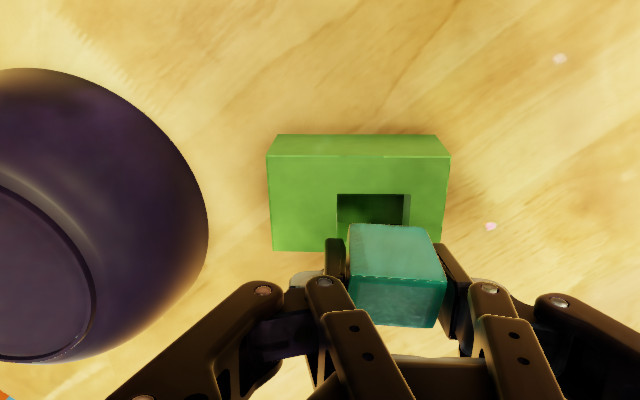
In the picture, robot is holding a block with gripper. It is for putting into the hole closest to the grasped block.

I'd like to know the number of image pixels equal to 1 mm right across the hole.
2.1

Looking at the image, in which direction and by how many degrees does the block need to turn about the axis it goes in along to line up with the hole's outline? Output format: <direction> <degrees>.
counterclockwise 5

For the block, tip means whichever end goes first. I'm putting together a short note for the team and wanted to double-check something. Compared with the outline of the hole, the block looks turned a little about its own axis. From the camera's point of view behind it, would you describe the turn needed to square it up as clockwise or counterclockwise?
Counterclockwise

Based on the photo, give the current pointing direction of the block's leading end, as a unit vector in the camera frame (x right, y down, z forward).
[0.03, -0.50, 0.87]

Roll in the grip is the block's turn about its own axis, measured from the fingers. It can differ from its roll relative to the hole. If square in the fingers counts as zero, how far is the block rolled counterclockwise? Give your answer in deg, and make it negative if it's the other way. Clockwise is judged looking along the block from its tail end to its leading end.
-2

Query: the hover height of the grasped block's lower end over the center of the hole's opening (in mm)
23.6 mm

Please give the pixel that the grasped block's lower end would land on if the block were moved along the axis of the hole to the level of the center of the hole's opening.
(379,222)

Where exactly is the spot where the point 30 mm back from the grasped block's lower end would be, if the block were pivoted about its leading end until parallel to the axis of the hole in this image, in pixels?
(390,292)

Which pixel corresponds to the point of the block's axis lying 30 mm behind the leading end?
(392,297)

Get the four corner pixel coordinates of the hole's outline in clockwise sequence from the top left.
(336,193), (411,194), (407,243), (336,242)

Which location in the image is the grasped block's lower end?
(383,247)

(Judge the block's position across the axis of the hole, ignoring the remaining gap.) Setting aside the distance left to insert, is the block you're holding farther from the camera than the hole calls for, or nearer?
Farther

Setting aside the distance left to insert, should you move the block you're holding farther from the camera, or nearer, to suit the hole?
Nearer

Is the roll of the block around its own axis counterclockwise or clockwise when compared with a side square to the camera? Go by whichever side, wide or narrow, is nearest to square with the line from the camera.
Clockwise

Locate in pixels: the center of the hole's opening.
(372,219)

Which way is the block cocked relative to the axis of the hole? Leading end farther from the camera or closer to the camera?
Closer

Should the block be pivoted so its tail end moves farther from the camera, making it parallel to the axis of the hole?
No

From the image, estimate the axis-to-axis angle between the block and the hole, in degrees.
5 degrees
